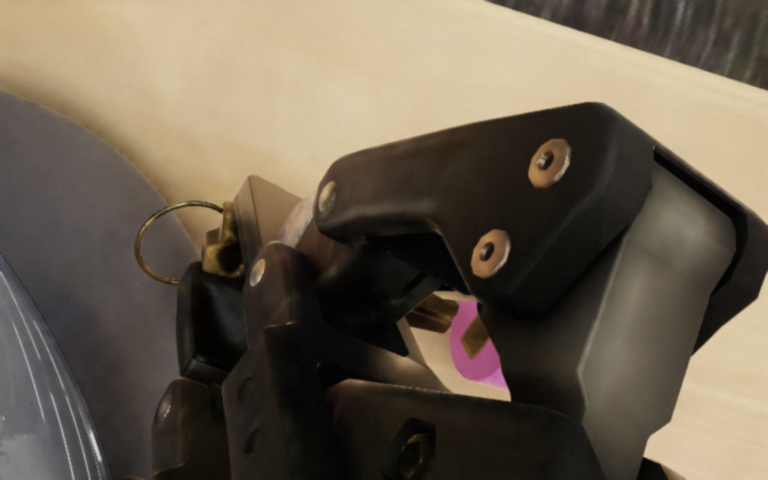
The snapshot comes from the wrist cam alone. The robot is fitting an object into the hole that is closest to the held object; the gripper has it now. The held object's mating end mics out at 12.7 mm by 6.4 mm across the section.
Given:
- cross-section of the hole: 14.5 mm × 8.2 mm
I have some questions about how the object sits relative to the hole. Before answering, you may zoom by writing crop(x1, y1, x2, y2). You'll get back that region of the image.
crop(410, 260, 540, 390)
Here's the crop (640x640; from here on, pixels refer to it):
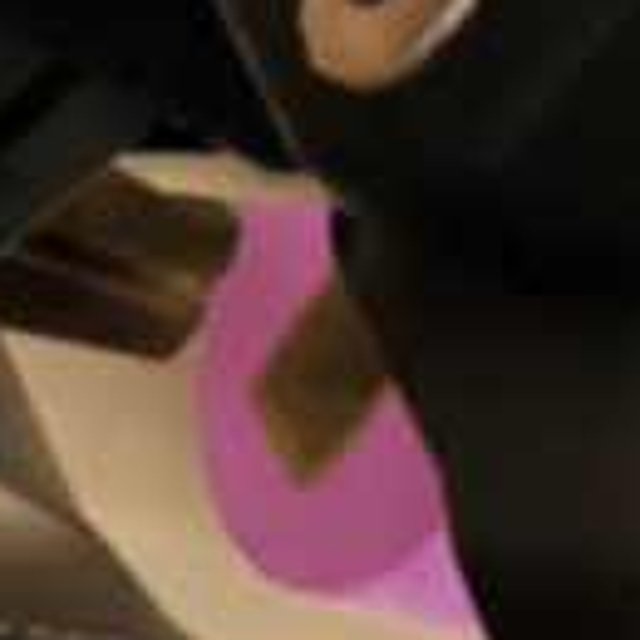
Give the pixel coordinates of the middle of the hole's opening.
(361, 327)
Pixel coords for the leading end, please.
(203, 271)
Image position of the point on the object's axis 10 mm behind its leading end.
(46, 220)
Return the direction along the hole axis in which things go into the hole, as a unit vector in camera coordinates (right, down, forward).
[0.83, 0.30, 0.47]
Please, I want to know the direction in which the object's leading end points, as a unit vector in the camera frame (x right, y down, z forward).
[0.83, 0.31, 0.46]
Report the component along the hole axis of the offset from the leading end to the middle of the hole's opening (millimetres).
8.9 mm
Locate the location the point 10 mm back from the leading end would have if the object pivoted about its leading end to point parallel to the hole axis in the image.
(47, 220)
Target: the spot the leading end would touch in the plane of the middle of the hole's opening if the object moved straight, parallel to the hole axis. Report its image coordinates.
(335, 315)
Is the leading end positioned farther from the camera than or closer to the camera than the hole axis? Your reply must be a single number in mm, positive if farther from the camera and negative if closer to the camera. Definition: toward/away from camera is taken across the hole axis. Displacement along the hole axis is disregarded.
2.5
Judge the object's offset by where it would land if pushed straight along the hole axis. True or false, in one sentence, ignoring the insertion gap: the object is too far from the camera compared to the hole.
True, it is too far from the camera.
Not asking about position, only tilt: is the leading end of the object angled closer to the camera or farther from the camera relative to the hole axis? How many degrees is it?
Closer, 1°
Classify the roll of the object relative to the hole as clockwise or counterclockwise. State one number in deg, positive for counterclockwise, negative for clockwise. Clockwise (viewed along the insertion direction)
-2
